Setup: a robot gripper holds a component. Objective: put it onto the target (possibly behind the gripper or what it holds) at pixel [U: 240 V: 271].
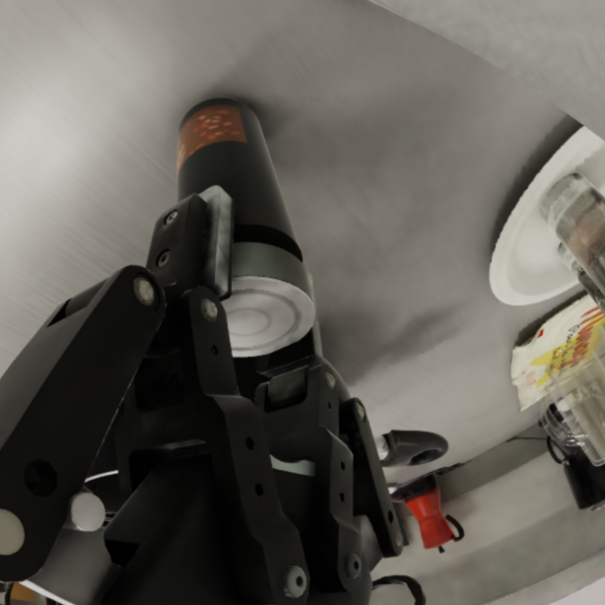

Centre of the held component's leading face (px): [243, 288]
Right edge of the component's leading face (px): [308, 281]
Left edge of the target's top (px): [178, 281]
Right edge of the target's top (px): [303, 260]
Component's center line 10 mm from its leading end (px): [245, 315]
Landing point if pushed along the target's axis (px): [240, 272]
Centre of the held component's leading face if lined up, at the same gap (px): [243, 287]
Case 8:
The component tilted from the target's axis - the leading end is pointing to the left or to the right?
Right
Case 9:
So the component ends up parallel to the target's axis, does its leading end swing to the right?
No
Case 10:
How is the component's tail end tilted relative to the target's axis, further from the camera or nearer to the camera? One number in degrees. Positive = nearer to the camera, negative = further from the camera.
-1
